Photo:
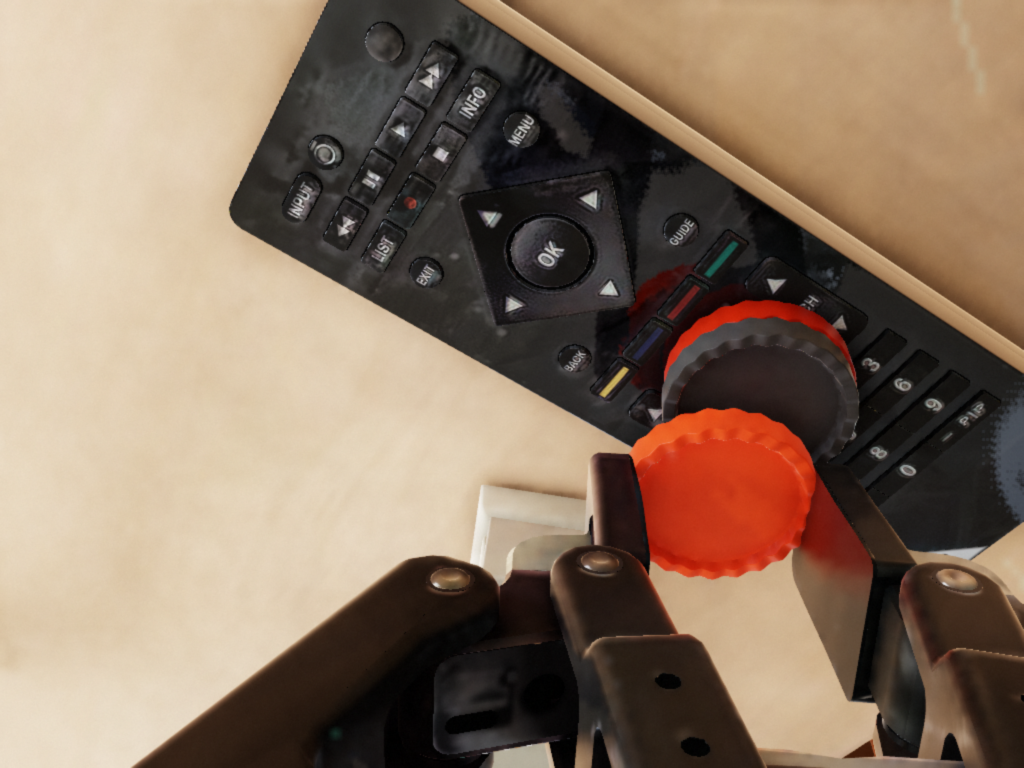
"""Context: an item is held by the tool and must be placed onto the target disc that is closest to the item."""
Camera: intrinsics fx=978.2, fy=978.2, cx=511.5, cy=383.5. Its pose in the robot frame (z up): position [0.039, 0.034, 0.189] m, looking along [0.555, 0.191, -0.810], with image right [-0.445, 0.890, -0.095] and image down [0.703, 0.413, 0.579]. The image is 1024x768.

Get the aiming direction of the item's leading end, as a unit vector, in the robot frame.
[0.02, -0.04, -1.00]
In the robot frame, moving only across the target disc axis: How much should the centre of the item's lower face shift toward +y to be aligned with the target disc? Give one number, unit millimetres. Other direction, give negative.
2.9
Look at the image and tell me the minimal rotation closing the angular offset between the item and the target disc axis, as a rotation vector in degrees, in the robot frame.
[2, 1, 0]
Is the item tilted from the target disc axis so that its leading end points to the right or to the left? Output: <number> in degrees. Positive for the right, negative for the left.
-3
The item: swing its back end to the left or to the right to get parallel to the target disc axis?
left
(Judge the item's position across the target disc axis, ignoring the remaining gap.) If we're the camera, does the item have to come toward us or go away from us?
toward us
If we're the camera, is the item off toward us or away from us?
away from us
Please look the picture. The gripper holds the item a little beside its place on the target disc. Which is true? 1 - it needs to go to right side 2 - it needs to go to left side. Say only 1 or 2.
1
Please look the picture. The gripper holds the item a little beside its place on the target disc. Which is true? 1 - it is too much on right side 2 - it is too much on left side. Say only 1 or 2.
2
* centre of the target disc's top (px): (759, 417)
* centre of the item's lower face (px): (714, 484)
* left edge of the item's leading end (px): (617, 498)
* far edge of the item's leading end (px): (725, 552)
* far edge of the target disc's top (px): (768, 489)
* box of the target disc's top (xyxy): [662, 336, 860, 489]
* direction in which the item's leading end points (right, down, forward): [0.05, -0.58, 0.82]
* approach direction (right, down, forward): [0.09, -0.58, 0.81]
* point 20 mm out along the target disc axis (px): (773, 495)
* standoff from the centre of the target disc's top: 8.7 mm
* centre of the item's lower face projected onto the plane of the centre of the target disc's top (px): (710, 451)
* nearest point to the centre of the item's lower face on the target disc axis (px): (765, 449)
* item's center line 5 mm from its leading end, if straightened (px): (716, 504)
